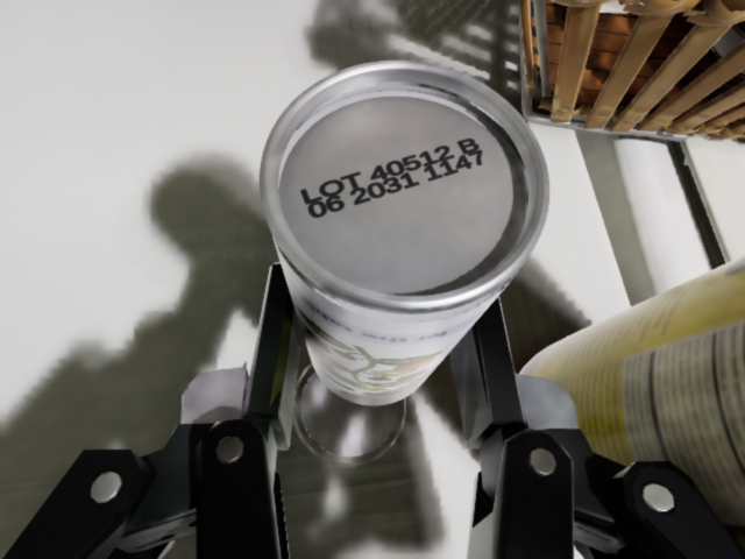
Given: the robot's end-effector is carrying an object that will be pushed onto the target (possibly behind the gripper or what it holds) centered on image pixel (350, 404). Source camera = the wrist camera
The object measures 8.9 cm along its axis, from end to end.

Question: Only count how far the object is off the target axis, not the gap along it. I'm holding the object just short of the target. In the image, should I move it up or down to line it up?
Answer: down

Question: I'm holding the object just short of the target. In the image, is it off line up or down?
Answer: up

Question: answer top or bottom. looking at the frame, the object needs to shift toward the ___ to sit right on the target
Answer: bottom

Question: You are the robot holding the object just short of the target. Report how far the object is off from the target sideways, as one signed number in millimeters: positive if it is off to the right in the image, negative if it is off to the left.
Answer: +3.9 mm

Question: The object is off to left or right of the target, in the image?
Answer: Right

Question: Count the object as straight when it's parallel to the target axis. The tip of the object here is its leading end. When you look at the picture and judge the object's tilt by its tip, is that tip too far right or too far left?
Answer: The tip is too far right.

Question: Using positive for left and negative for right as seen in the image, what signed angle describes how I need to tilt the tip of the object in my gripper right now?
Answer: 6°

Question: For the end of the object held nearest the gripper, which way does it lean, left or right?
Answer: left
